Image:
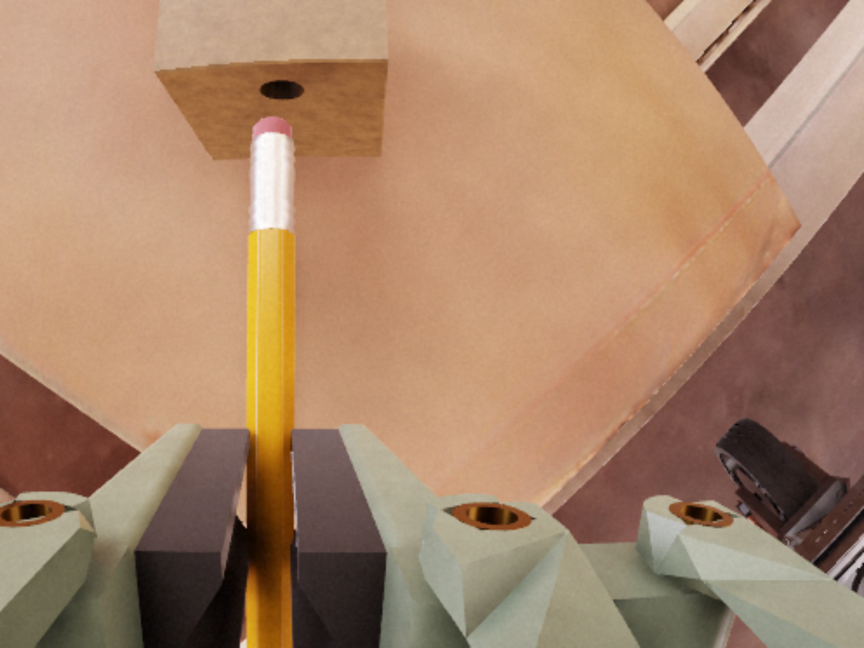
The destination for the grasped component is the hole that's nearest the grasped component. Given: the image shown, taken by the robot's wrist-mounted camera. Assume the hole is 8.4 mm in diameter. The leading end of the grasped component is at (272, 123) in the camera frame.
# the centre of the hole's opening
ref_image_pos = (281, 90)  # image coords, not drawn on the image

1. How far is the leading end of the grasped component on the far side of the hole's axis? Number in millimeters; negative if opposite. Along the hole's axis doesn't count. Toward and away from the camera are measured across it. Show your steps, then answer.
Leading end at (272, 123), hole at (281, 90)
Gap along the axis ≈ 9.8 mm
Pushed straight in, it lands at (273, 77)
Its miss has a component of 13.0 px towards the camera
Scale that way ≈ 2.42 px/mm
Offset = 13.0 / 2.42 = 5.4 mm
Answer: -5.4
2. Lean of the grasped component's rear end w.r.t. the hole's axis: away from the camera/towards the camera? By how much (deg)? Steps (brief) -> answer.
If it were straight, the grasped component would be seen about 65° from end-on
It's seen about 60° from end-on
Its rear end leans 65 - 60 = 5° towards the camera, so its leading end points away from the camera
Answer: 5 degrees towards
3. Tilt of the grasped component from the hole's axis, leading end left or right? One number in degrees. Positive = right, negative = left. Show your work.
Leading end at (272, 123)
50 mm back along its center line: (270, 400)
If it were straight, that would be at (267, 401)
The difference has a component of 3.2 px right
At about 6.08 px/mm, that's 3.2 / 6.08 = 0.5 mm
Its rear end leans asin(0.5 / 50) = 1° that way, so its leading end points left
Answer: -1
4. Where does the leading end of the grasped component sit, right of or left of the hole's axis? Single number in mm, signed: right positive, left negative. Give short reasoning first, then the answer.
Leading end at (272, 123), hole at (281, 90)
Gap along the axis ≈ 9.8 mm
Pushed straight in, it lands at (273, 77)
Its miss has a component of 8.5 px left
Scale that way ≈ 5.46 px/mm
Offset = 8.5 / 5.46 = 1.6 mm
Answer: -1.6
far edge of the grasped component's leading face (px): (272, 132)
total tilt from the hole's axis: 5 degrees
